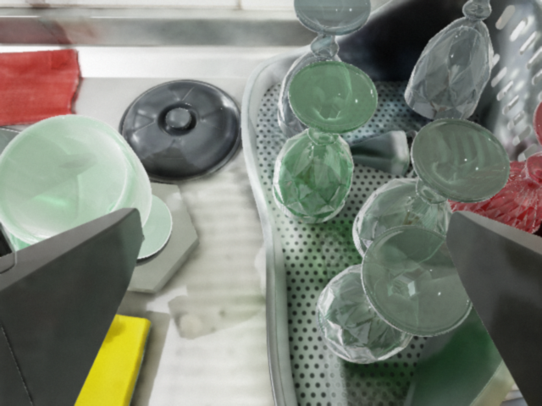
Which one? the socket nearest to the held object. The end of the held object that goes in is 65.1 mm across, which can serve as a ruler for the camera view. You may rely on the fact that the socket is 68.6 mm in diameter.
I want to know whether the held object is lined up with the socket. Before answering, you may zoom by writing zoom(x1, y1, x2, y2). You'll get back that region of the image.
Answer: zoom(0, 50, 280, 330)
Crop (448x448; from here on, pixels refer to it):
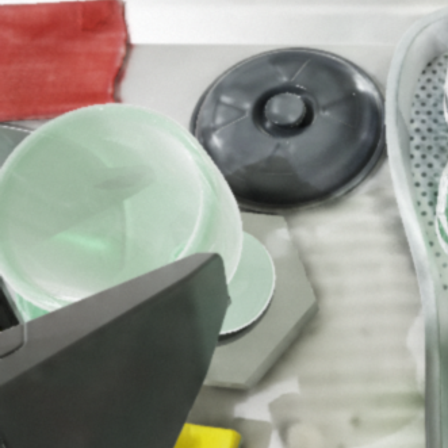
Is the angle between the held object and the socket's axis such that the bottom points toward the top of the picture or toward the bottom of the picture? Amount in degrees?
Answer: up, 11°
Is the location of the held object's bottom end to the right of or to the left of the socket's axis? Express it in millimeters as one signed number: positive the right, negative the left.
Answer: 6.0
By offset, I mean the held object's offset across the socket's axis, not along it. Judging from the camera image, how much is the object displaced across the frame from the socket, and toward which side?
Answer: 6.0 mm toward the right
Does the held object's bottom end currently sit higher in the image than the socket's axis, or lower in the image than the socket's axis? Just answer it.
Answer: higher
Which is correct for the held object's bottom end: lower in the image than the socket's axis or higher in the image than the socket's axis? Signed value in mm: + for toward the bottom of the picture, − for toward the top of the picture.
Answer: -3.3
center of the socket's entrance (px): (213, 289)
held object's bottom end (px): (221, 280)
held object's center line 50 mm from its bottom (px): (193, 263)
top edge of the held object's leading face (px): (225, 228)
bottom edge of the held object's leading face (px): (216, 333)
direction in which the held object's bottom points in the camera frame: [-0.04, 0.24, 0.97]
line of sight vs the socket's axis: 28°
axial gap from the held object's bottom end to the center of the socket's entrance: 6.6 mm
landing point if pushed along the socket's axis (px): (224, 284)
